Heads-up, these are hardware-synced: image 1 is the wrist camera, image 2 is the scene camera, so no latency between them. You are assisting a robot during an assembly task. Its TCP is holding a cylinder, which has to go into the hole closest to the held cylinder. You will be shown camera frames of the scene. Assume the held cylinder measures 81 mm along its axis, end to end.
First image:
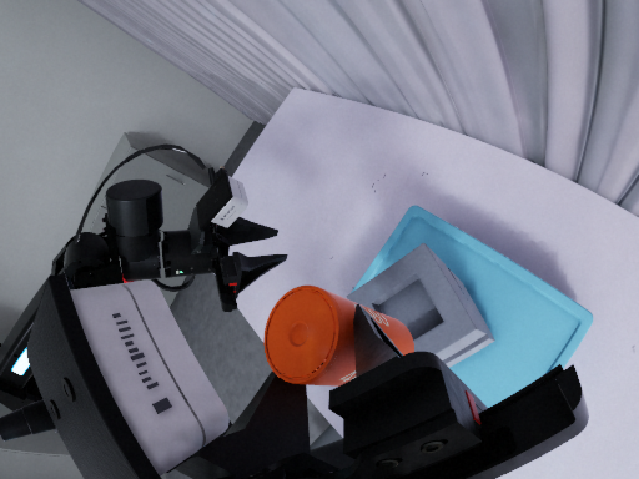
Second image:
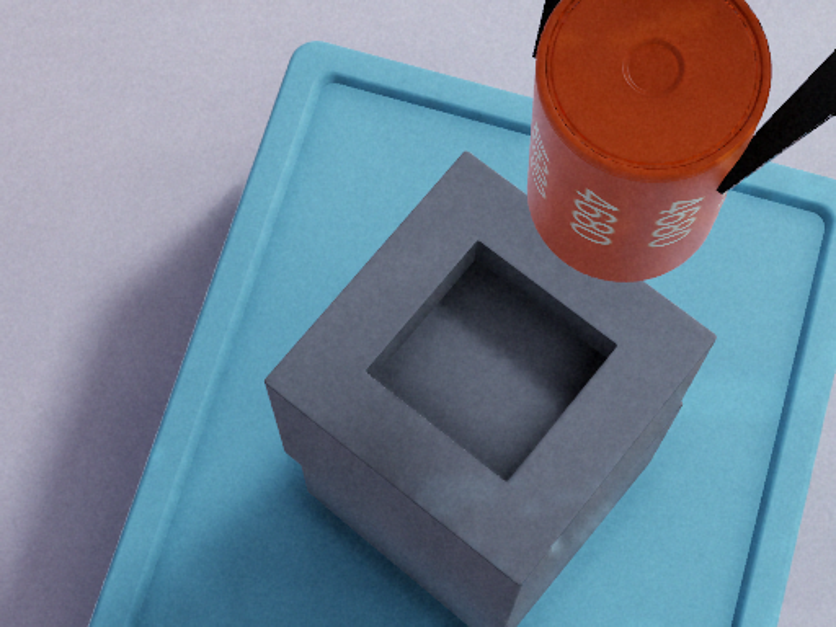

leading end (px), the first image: (381, 351)
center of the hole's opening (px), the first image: (405, 311)
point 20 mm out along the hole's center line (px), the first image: (397, 309)
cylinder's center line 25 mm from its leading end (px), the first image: (361, 347)
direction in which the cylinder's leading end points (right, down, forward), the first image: [0.62, 0.37, 0.69]
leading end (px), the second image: (622, 190)
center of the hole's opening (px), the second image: (491, 358)
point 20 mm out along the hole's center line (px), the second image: (495, 336)
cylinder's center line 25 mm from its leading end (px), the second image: (631, 157)
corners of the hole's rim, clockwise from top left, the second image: (477, 238), (618, 345), (506, 483), (364, 371)
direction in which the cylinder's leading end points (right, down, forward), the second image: [0.04, 0.23, 0.97]
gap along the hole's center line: 69 mm
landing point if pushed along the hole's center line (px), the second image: (593, 285)
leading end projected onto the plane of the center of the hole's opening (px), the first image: (415, 352)
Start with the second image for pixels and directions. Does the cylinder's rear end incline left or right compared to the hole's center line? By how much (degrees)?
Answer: 1° left
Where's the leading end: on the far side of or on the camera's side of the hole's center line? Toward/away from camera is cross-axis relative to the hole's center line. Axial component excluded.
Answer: far side
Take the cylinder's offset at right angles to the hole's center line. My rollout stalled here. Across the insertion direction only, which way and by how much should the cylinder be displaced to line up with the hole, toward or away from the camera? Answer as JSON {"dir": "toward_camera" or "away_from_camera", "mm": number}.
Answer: {"dir": "toward_camera", "mm": 28}
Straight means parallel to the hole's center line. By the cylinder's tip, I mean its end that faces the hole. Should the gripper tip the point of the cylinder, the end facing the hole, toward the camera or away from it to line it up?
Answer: Toward the camera
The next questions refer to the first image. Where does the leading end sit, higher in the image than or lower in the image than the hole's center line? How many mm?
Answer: 32 mm lower
